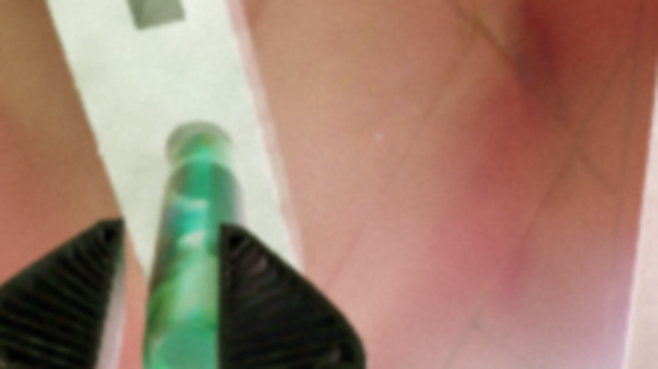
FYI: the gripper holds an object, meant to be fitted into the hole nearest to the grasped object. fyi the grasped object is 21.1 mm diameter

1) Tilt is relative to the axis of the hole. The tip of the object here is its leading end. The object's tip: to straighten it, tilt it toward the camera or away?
Toward, by 8°.

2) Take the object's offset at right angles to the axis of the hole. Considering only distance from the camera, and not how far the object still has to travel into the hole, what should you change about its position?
Move it farther from the camera

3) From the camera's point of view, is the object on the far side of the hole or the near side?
The near side

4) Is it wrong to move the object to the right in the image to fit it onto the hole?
Yes
